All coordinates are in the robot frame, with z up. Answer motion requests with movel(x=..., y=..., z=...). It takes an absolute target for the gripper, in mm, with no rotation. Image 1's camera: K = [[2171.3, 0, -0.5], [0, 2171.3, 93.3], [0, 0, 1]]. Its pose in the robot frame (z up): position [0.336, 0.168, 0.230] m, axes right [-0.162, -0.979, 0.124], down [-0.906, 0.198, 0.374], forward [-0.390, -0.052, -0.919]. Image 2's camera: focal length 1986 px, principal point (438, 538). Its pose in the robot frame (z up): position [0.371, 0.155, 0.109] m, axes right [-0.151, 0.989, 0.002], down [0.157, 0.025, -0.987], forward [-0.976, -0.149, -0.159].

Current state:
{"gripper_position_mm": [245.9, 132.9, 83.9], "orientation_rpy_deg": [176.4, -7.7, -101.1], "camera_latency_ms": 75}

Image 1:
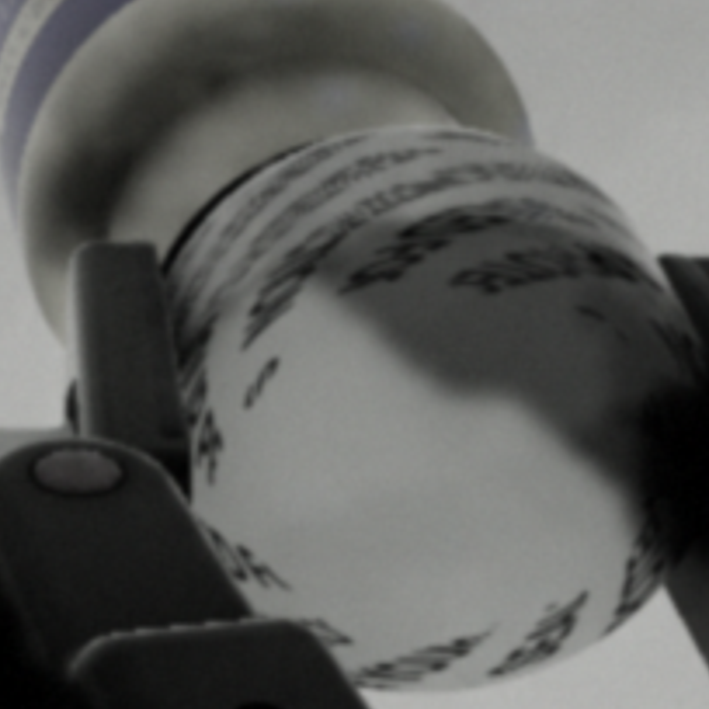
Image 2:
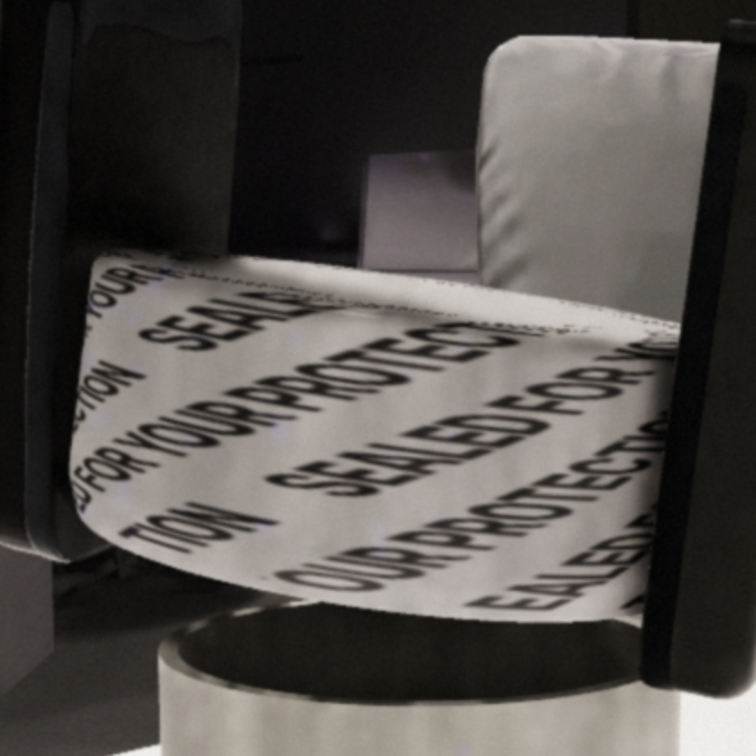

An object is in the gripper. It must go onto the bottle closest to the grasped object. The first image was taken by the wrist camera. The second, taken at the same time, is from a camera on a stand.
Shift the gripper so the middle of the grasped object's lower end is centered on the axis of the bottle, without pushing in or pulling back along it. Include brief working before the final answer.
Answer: Now at [245.9, 132.9, 83.9]
Move by [-0.9, 2.4, 0.0]
x: 245.9 - 0.9 = 245.0
y: 132.9 + 2.4 = 135.3
z: 83.9 + 0.0 = 83.9
=> movel(x=245.0, y=135.3, z=83.9)
